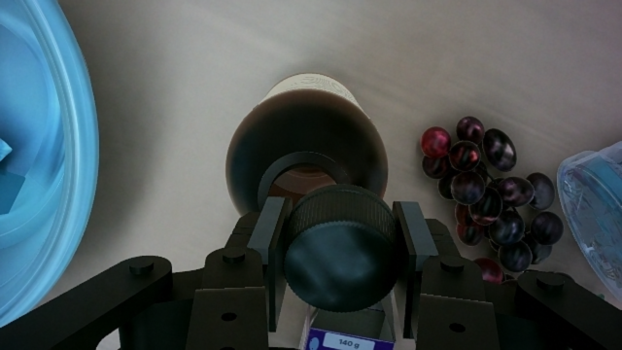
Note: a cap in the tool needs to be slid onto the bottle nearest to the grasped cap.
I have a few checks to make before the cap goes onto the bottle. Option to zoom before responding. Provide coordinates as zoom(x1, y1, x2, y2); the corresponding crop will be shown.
zoom(170, 70, 440, 340)
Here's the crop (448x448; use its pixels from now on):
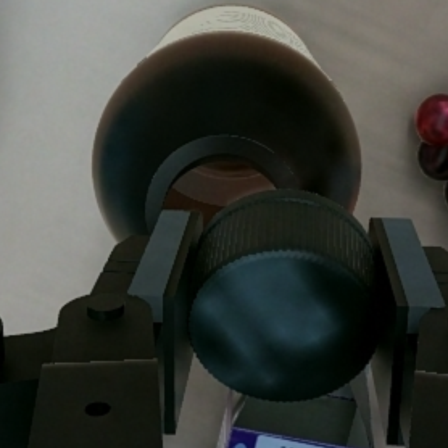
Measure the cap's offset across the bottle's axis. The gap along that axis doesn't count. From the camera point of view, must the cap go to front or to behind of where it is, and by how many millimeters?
To front, 0.7 mm
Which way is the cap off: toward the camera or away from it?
Away from the camera, 0.7 mm.
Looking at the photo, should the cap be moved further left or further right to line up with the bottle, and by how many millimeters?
Further left, 10.8 mm
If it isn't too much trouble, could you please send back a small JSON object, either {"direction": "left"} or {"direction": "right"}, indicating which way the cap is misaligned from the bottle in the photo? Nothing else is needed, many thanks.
{"direction": "right"}
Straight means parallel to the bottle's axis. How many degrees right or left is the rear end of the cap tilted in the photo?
3.8° left.
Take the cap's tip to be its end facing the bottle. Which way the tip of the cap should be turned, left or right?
It should be turned to the left.
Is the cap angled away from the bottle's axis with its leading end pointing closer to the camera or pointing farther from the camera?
closer
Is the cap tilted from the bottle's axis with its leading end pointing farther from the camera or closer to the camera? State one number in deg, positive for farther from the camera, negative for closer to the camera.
-13.2
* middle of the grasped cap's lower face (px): (284, 267)
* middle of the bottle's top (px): (223, 213)
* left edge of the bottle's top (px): (144, 216)
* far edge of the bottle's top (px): (227, 287)
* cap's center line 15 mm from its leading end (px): (283, 322)
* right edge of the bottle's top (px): (303, 210)
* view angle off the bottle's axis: 17.0°
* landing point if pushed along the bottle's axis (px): (277, 214)
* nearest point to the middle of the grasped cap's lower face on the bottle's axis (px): (220, 266)
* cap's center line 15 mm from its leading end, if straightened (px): (289, 302)
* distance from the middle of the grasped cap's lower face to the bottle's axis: 10.8 mm
